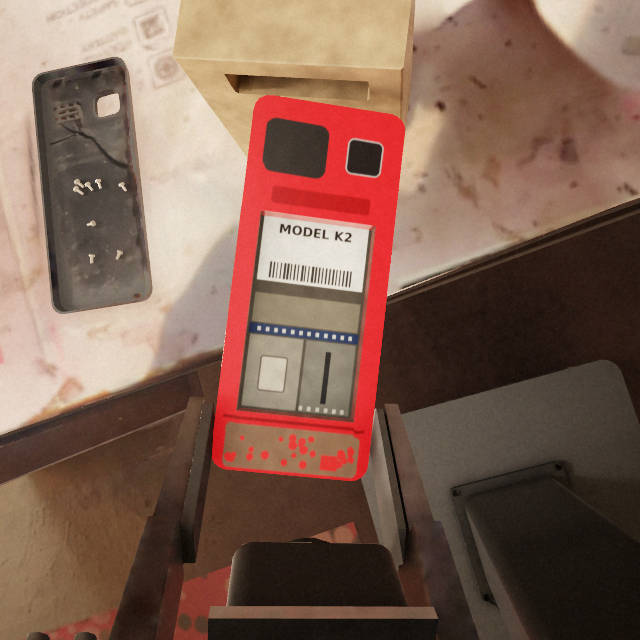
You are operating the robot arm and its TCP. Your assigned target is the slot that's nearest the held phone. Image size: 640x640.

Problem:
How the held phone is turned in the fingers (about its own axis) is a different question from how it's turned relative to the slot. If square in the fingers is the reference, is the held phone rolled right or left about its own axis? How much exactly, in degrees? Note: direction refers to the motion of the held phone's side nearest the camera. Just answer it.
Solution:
Right, 1°
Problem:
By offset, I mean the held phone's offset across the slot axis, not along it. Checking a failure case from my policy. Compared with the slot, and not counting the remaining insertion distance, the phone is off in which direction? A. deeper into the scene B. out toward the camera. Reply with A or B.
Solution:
B
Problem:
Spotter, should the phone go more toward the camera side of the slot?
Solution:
No
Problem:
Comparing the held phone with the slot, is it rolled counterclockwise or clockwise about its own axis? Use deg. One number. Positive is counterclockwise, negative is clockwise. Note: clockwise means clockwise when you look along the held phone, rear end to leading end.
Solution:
-14
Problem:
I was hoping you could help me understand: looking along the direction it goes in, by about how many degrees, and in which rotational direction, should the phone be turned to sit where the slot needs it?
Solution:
14° counterclockwise
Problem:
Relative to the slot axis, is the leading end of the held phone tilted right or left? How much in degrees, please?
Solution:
Left, 1°
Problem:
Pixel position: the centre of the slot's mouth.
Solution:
(298, 87)
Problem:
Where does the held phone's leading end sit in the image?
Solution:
(329, 112)
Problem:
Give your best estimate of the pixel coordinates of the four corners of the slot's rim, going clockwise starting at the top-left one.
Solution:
(224, 73), (368, 81), (370, 101), (235, 93)
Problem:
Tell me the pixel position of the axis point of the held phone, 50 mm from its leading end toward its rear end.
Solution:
(311, 268)
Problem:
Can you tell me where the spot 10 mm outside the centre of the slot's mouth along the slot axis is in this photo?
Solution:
(294, 116)
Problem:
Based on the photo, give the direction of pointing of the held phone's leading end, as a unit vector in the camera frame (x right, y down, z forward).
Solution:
[0.12, -0.99, 0.05]
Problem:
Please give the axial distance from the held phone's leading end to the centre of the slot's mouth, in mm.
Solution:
11.0 mm
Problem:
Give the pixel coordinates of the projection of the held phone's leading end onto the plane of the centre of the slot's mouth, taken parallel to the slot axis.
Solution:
(334, 79)
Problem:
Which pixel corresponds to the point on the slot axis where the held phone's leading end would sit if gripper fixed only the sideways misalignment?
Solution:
(294, 119)
